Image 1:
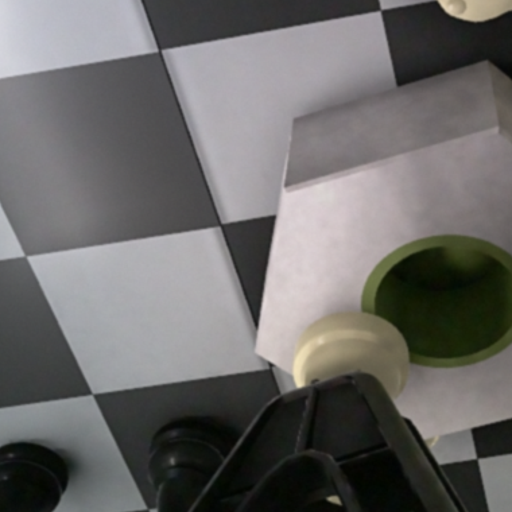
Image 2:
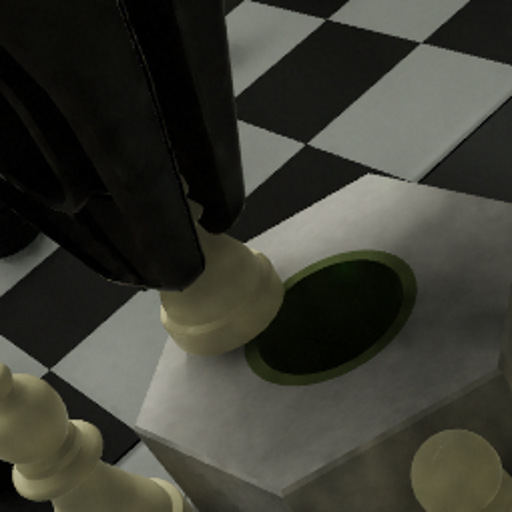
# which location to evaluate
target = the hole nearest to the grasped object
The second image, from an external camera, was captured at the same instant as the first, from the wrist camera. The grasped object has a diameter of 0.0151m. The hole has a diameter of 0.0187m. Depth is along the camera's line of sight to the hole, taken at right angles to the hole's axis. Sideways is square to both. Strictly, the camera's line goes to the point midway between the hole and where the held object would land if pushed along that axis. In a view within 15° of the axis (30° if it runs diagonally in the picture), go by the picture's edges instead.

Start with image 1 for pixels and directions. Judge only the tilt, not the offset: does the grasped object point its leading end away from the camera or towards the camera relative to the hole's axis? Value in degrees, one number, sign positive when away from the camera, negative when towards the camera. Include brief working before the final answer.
If it were straight, the grasped object would be seen about 42° from end-on
It's seen about 42° from end-on
Its rear end leans 42 - 42 = 0°
=> 0

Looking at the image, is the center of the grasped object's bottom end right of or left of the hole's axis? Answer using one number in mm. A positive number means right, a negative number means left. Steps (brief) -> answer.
Leading end at [351, 353], hole at [447, 304]
Gap along the axis ≈ 0.0 mm
Pushed straight in, it lands at [351, 353]
Its miss has a component of 96.3 px left
Scale that way ≈ 7.66 px/mm
Offset = 96.3 / 7.66 = 12.6 mm
=> -12.6

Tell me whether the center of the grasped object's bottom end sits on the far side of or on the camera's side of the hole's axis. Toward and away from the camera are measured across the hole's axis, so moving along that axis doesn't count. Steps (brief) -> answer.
Image 1: leading end at [351, 353], hole at [447, 304]
Image 2: leading end at [229, 312], hole at [329, 315]
Let g be the gap along the axis, d the offset away from image 1's camera, and s the offset to the right in image 1
s ≈ -12.6 mm
In image 1 it looks 5.6 mm out along the axis: 0.64 g + 0.77 d + 0.05 s = 5.6
In image 2 it looks 6.4 mm out along the axis: 0.81 g - 0.11 d - 0.58 s = 6.4
Solving: g = 0.0 mm, d = 8.1 mm
=> far side
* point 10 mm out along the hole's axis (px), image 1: [451, 357]
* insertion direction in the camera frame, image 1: [-0.04, -0.56, 0.83]
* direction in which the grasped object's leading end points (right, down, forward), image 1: [-0.04, -0.56, 0.83]
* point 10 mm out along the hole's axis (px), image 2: [291, 252]
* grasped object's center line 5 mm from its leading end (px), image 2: [210, 283]
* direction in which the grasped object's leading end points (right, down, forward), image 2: [0.34, 0.62, 0.71]
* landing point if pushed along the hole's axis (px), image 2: [229, 312]

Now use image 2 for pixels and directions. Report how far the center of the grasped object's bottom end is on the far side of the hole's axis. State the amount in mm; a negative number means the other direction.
11.2

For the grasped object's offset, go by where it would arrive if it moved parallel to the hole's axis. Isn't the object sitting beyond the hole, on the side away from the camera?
Yes
